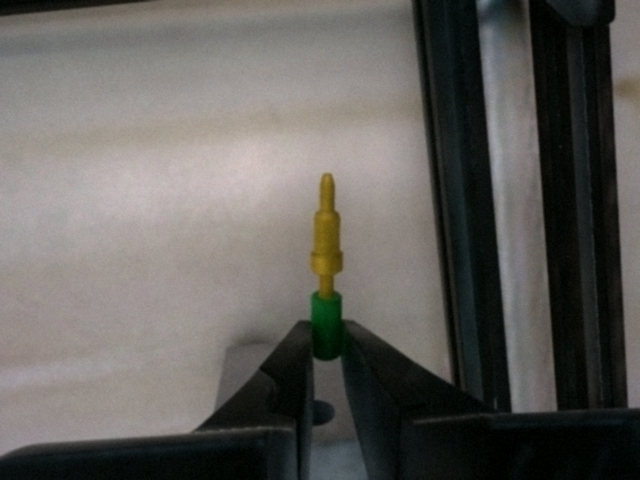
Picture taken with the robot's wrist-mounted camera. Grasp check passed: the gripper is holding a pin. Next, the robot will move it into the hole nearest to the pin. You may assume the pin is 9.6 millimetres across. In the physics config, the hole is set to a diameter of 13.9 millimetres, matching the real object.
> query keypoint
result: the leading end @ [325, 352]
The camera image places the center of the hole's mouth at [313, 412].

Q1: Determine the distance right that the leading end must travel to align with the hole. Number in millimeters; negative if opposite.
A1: -4
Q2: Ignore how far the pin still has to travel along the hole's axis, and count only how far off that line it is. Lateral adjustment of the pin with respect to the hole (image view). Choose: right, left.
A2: Left
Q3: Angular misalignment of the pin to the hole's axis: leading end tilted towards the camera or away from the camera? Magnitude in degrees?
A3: away, 12 degrees
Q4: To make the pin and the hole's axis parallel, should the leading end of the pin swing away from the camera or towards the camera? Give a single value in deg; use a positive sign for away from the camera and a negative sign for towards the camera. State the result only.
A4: -12
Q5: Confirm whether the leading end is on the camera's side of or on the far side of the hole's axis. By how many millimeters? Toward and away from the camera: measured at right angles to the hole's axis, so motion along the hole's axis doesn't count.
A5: far side, 3 mm
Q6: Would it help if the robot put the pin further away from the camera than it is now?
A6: No
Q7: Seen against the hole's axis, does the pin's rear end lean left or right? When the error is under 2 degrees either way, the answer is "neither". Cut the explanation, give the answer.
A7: neither
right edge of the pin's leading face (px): [341, 352]
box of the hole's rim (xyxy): [291, 399, 335, 426]
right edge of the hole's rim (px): [335, 411]
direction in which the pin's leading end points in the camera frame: [0.00, 0.96, 0.29]
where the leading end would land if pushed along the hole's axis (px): [326, 405]
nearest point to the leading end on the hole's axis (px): [312, 357]
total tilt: 12 degrees
